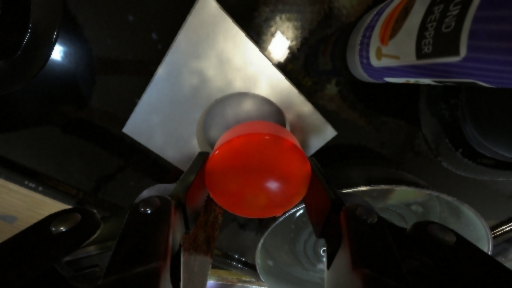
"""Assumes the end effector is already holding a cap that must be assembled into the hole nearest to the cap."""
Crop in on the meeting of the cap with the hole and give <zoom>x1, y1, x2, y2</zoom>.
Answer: <zoom>160, 30, 380, 250</zoom>
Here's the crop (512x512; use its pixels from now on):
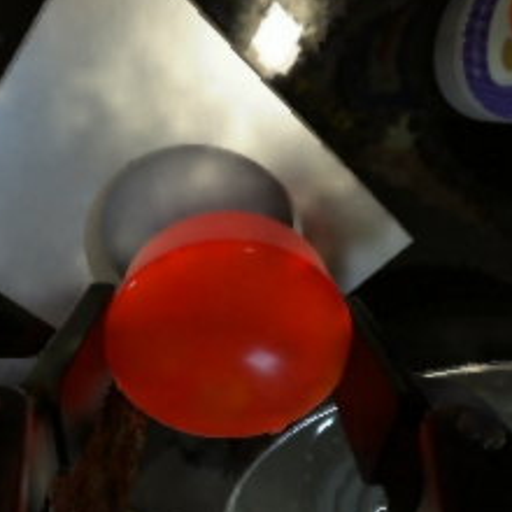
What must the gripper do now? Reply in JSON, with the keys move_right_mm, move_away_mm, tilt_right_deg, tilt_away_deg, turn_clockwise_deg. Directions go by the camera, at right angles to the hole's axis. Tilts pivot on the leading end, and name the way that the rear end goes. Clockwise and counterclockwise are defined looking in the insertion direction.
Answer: {"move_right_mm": -9.9, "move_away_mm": -13.7, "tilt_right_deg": 0, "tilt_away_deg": -1, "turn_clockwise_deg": 0}
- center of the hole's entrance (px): (193, 254)
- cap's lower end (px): (226, 303)
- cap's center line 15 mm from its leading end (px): (226, 336)
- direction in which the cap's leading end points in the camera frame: [0.00, -0.43, 0.90]
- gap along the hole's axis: 0.9 mm
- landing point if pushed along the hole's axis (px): (226, 301)
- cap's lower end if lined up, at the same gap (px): (193, 255)
